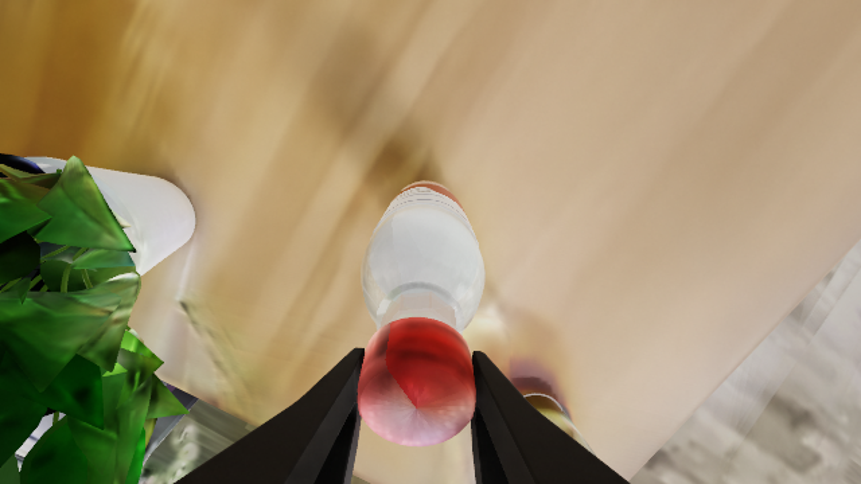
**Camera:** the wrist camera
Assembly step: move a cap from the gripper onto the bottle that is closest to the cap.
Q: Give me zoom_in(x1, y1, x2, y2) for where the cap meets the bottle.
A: zoom_in(340, 280, 500, 440)
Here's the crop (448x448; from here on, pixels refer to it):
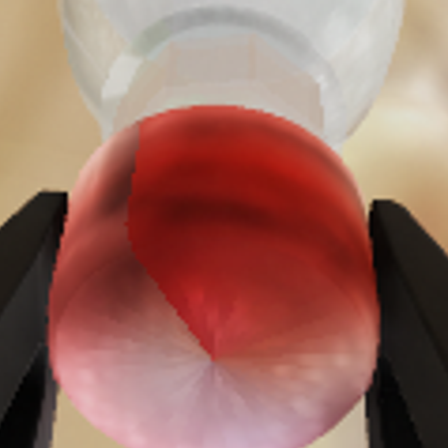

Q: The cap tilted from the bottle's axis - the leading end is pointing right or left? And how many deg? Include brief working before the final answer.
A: Leading end at x=218, y=229
10 mm back along its center line: x=216, y=300
If it were straight, that would be at x=215, y=286
The difference has a component of 1.2 px right
At about 10.18 px/mm, that's 1.2 / 10.18 = 0.1 mm
Its tail end leans asin(0.1 / 10) = 1° that way, so its leading end points left
So: Left, 1°

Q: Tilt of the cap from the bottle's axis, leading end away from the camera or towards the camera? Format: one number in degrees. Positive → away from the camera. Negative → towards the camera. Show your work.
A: If it were straight, the cap would be seen about 32° from end-on
It's seen about 42° from end-on
Its tail end leans 42 - 32 = 10° away from the camera, so its leading end points towards the camera
So: -10

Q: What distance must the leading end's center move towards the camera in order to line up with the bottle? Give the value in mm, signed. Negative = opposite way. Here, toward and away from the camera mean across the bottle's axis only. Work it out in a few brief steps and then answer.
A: Leading end at x=218, y=229, bottle at x=219, y=182
Gap along the axis ≈ 10.0 mm
Pushed straight on, it lands at x=220, y=180
Its miss has a component of 1.9 px towards the camera
Scale that way ≈ 7.72 px/mm
Offset = 1.9 / 7.72 = 0.2 mm
So: -0.2

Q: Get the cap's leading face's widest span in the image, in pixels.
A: 299 px

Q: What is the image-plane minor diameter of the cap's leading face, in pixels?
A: 233 px
